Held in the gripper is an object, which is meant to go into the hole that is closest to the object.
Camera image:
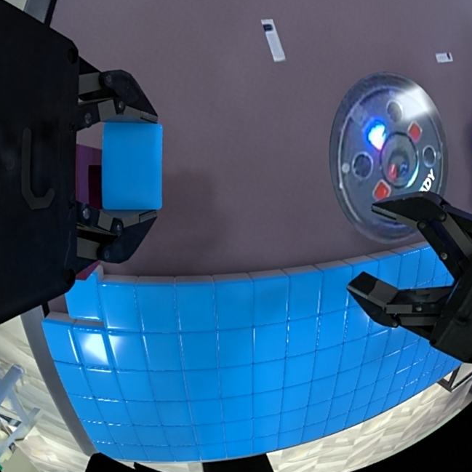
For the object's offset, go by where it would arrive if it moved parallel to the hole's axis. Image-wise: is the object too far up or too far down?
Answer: Too far up

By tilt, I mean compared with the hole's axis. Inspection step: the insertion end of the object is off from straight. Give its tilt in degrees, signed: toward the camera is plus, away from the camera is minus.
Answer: 7°

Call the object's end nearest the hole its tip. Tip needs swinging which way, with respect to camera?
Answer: Away from the camera.
